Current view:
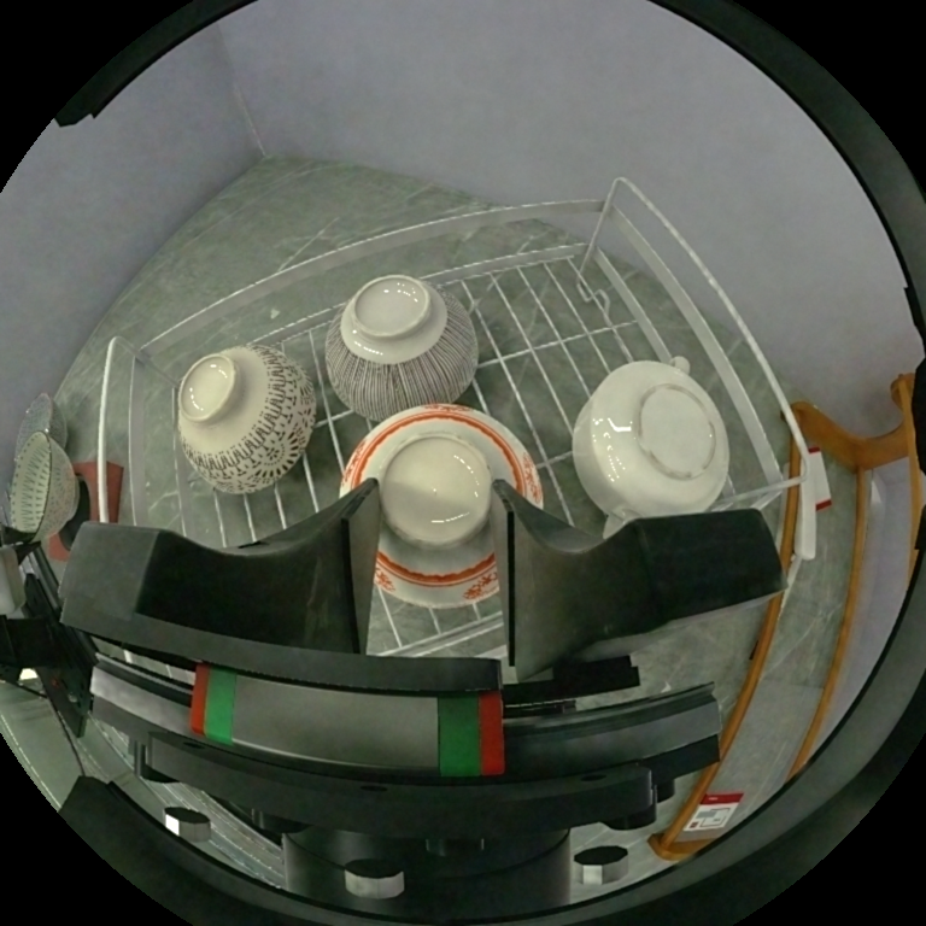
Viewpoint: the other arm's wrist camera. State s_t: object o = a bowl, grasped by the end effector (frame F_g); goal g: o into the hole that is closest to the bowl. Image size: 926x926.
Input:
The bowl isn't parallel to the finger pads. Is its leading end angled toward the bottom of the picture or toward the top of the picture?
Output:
down

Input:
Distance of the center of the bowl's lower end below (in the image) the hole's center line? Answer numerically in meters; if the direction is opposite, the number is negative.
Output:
-0.0153

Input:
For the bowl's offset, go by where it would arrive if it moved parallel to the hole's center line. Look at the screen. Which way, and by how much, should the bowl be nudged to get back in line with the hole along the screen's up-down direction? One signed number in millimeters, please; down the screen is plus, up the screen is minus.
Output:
+15.3 mm

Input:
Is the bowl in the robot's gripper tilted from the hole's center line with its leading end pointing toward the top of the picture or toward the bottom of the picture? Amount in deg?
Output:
0°

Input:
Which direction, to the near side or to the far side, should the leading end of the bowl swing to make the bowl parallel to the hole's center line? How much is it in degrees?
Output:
0°

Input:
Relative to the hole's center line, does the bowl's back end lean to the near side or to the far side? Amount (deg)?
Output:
0°

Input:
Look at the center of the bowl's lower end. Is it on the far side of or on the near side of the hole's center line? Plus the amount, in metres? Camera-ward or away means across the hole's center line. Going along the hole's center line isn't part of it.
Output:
Unclear from this view: somewhere between 0.0110 m to the far side and 0.0240 m to the far side. A closer look or another angle would help.

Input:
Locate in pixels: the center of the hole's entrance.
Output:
[73, 512]

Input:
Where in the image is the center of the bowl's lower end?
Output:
[69, 497]

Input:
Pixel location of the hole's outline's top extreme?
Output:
[78, 476]

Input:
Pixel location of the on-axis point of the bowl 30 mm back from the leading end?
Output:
[49, 491]

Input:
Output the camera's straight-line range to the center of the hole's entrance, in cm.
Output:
49.1 cm

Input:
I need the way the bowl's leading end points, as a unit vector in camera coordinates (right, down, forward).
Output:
[-0.02, 0.24, 0.97]

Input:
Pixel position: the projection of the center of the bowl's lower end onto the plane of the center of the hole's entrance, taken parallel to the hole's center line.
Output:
[69, 497]

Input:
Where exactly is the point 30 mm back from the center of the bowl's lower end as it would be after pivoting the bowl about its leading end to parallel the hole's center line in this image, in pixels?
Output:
[49, 491]
